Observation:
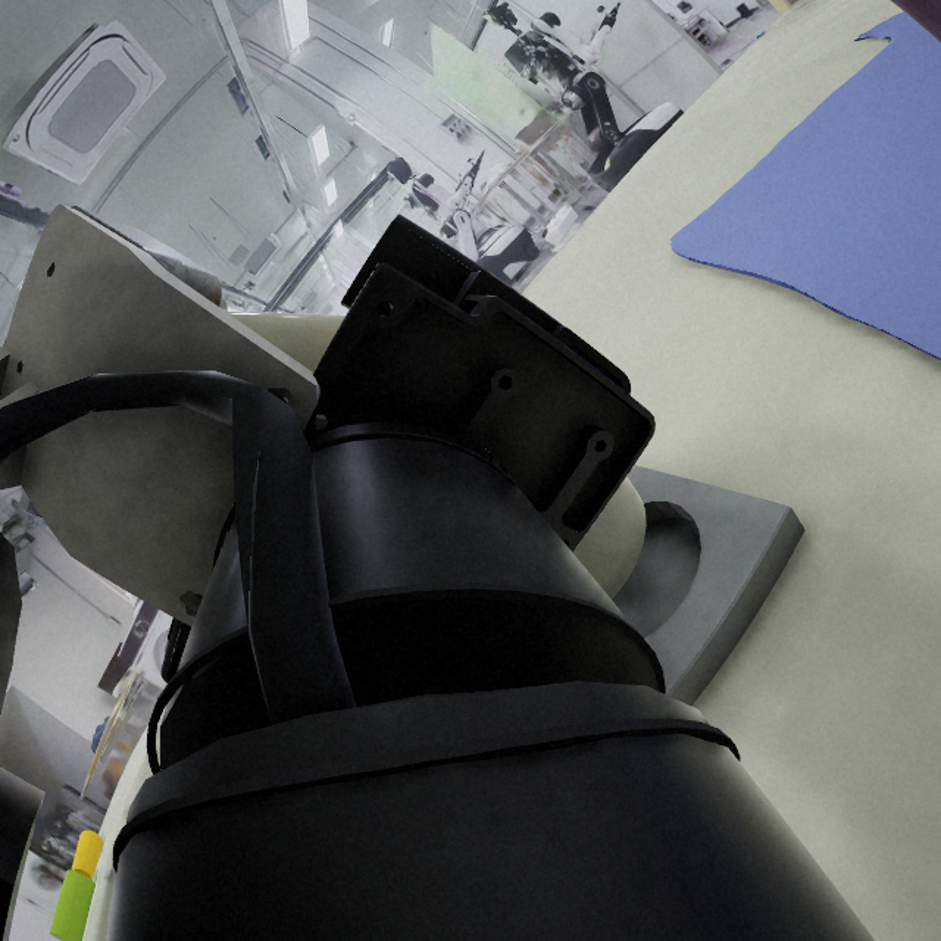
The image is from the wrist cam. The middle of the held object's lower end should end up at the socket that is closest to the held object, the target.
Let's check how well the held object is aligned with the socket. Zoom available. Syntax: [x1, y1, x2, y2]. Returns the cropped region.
[400, 380, 730, 710]
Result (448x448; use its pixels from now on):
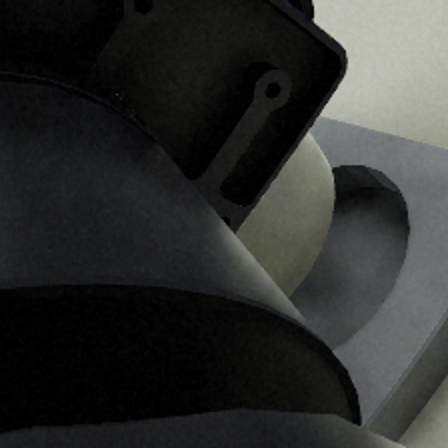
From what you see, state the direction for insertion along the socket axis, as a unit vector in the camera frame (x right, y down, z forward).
[0.75, 0.57, 0.32]
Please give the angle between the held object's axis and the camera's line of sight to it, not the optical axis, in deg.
59°
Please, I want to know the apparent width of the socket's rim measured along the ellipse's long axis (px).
228 px
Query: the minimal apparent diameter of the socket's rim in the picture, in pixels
150 px
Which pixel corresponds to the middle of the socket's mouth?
(310, 259)
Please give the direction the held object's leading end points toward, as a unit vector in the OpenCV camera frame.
[0.86, 0.46, 0.23]
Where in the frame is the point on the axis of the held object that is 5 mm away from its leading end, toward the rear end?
(255, 226)
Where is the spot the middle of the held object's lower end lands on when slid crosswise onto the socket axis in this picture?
(291, 244)
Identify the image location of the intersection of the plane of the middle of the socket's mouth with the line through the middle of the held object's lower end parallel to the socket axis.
(285, 247)
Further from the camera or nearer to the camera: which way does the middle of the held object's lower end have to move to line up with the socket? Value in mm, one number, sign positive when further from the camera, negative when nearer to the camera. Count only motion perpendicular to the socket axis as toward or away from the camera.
-13.3
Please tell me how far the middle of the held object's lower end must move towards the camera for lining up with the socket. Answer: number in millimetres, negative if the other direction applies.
13.3
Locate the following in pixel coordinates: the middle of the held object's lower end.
(267, 232)
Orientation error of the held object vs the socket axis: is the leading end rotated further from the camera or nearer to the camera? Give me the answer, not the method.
nearer
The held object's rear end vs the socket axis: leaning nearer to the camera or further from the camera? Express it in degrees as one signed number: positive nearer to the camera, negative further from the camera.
-5
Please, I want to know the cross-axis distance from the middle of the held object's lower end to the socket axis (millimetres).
13.4 mm
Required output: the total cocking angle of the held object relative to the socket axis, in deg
10°
